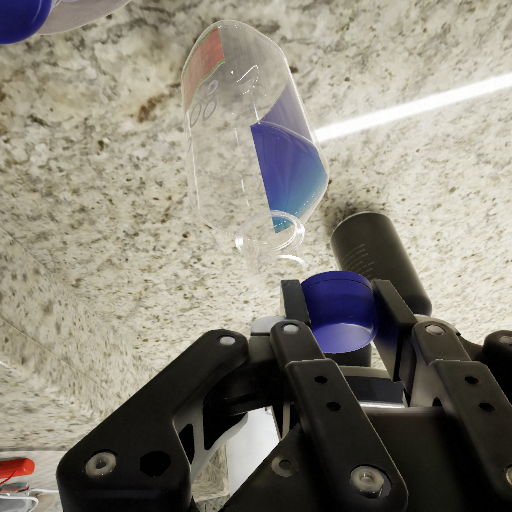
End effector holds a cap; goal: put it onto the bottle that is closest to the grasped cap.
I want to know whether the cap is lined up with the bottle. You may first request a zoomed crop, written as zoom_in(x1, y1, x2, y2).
zoom_in(190, 170, 410, 390)
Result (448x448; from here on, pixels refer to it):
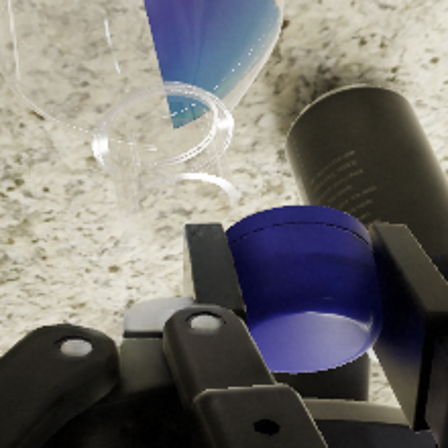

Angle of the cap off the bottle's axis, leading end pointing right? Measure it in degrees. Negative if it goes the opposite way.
+8

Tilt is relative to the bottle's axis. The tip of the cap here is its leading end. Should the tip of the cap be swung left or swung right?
It should be swung left.

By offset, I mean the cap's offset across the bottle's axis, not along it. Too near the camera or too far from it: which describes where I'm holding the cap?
Too near the camera.
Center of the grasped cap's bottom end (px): (291, 250)
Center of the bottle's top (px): (179, 211)
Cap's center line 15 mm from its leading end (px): (300, 319)
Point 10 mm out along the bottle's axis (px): (188, 250)
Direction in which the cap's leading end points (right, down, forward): [0.00, -0.78, 0.63]
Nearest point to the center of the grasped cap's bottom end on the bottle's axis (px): (195, 282)
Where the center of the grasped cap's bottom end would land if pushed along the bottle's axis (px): (269, 180)
